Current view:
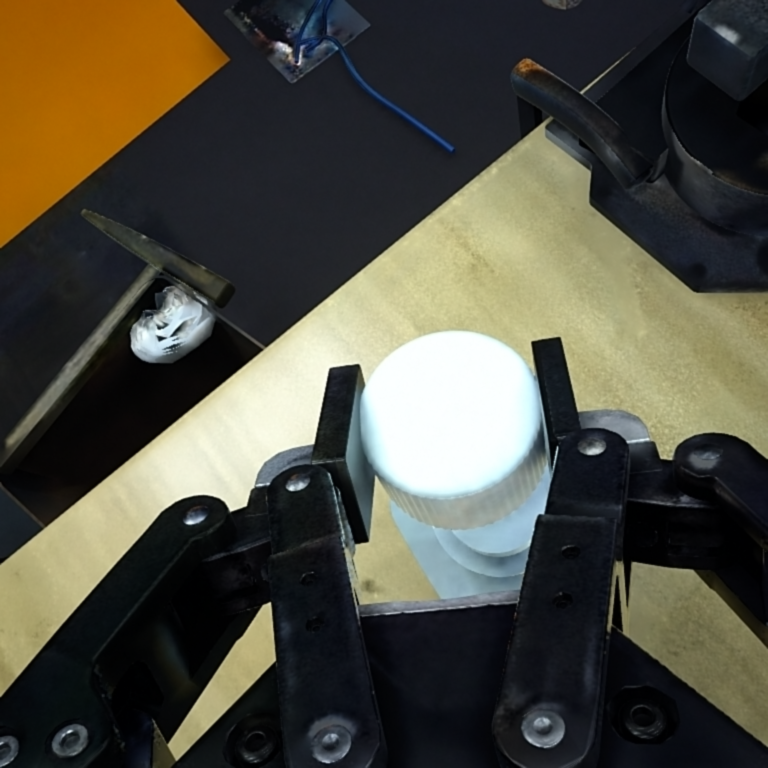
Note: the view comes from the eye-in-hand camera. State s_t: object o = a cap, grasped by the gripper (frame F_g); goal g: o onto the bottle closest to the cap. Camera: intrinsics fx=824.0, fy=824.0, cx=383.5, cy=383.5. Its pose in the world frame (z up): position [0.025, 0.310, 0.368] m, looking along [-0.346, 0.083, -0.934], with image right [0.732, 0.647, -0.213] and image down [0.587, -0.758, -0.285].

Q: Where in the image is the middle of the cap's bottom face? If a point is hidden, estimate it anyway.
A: [460, 446]
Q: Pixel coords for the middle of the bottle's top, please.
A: [493, 499]
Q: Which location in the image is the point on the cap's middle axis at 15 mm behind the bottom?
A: [450, 419]
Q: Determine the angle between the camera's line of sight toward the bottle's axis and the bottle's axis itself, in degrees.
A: 10.0
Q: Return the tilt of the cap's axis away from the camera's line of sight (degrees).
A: 25.1
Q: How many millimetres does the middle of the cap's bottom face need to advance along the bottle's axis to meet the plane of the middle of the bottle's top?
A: Can't tell exactly when looking along the axis: roughly 28 to 51 mm. A side view would help.
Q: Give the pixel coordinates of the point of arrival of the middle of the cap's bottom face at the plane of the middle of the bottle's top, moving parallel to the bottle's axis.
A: [476, 473]
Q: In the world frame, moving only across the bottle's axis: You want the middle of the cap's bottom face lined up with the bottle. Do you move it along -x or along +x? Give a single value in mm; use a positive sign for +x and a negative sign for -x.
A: +8.2
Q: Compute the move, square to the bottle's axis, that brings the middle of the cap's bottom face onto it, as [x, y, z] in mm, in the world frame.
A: [8.2, -2.6, 0.0]
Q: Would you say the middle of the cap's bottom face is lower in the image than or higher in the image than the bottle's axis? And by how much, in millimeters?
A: 7.4 mm higher
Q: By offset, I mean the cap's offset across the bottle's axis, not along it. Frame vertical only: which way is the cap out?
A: Toward the top
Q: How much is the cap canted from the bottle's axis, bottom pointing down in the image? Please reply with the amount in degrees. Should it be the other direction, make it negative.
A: +11.2
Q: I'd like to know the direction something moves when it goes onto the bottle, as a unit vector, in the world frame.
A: [0.00, 0.00, -1.00]
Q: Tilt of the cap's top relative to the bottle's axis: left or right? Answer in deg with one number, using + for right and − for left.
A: -1.2
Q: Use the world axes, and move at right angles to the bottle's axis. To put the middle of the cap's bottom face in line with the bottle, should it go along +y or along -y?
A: -y
